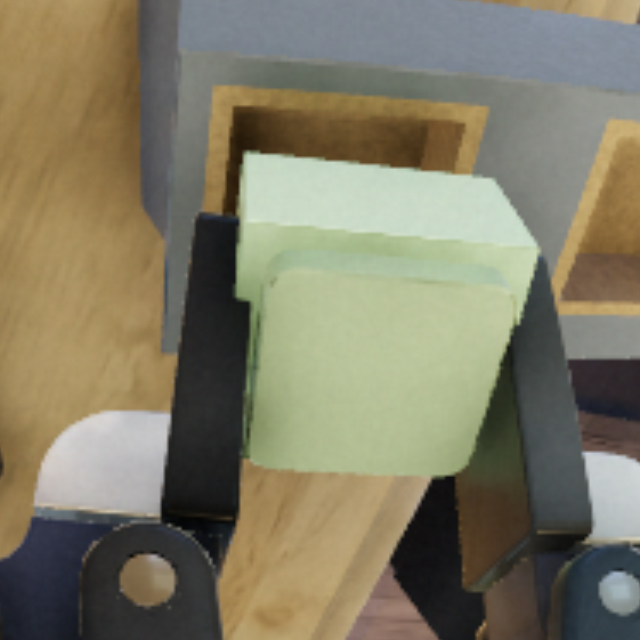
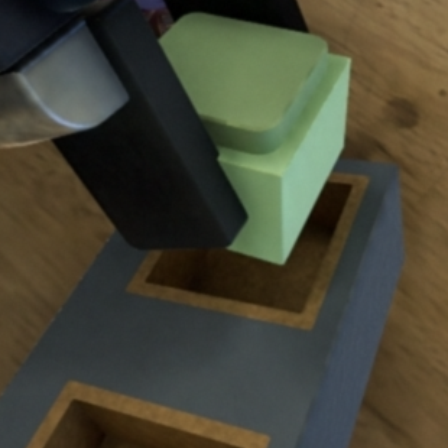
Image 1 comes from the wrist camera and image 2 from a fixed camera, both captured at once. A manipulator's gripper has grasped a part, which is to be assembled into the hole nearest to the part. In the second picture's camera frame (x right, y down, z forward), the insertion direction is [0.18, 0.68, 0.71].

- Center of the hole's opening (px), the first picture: (335, 211)
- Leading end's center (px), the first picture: (352, 276)
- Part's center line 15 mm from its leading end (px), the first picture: (367, 340)
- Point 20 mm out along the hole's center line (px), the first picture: (357, 302)
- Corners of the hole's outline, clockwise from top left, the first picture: (233, 105), (466, 122), (418, 299), (214, 293)
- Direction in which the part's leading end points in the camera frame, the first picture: [-0.06, -0.43, 0.90]
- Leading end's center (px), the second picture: (233, 178)
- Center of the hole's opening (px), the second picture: (252, 231)
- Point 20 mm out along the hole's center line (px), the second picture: (227, 155)
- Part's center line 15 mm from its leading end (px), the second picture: (228, 110)
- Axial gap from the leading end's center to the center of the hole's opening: 14.7 mm
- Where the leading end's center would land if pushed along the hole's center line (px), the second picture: (251, 232)
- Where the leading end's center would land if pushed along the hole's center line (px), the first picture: (337, 211)

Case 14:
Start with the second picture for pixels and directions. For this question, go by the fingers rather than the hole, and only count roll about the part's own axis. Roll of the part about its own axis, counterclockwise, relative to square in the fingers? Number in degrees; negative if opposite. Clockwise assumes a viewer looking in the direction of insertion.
1

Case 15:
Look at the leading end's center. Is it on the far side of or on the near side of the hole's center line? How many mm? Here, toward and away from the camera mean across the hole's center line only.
Near side, 0.2 mm
